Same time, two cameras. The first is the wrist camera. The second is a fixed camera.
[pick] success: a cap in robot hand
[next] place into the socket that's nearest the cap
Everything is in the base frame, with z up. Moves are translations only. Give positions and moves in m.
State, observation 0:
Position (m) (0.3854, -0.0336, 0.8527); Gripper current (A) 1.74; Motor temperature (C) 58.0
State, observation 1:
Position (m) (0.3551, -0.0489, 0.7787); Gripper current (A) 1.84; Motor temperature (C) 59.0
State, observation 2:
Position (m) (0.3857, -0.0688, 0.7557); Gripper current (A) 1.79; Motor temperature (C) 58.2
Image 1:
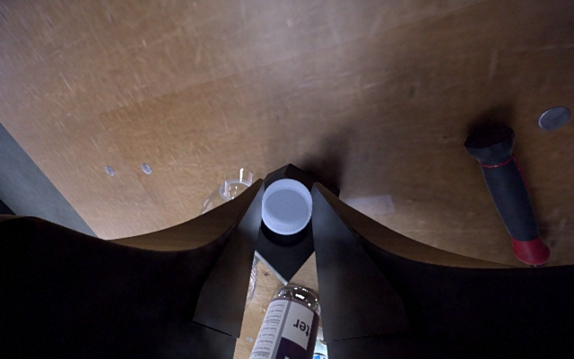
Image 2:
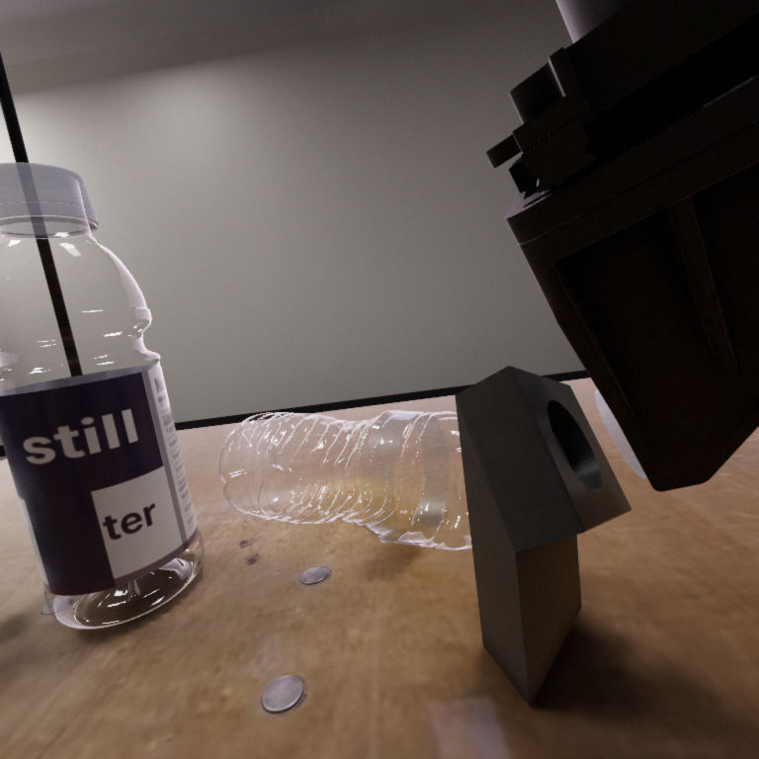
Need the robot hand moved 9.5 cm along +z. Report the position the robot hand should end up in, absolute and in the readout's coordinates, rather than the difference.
(0.3857, -0.0688, 0.8507)

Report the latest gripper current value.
1.79 A
